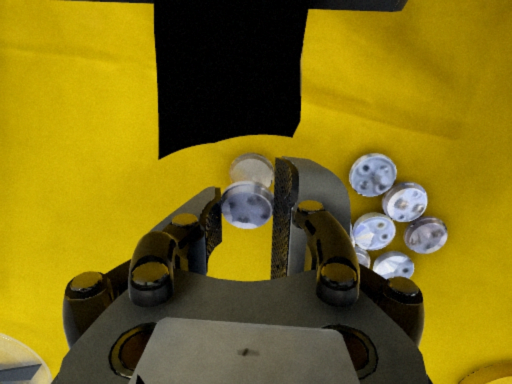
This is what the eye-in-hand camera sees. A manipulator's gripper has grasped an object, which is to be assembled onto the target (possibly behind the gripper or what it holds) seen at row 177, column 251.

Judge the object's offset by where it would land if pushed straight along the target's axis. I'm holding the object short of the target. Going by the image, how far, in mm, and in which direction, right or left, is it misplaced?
1 mm, left
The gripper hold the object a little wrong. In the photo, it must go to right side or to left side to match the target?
Right side
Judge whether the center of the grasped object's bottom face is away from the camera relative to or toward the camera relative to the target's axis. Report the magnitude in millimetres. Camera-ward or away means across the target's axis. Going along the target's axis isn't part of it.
Toward, 5 mm
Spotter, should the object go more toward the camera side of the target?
No
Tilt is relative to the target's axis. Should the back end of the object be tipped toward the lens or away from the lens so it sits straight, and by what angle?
Toward the lens, 11.8°
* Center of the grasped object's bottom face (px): [247, 201]
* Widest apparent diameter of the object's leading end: 55 px
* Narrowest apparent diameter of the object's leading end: 41 px
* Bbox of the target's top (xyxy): [231, 158, 272, 195]
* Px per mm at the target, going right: 1.8
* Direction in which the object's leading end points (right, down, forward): [0.02, -0.64, 0.77]
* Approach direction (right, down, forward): [0.00, -0.47, 0.88]
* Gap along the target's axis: 36 mm
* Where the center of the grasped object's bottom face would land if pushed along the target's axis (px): [249, 170]
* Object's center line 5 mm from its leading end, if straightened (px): [247, 207]
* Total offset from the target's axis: 5 mm
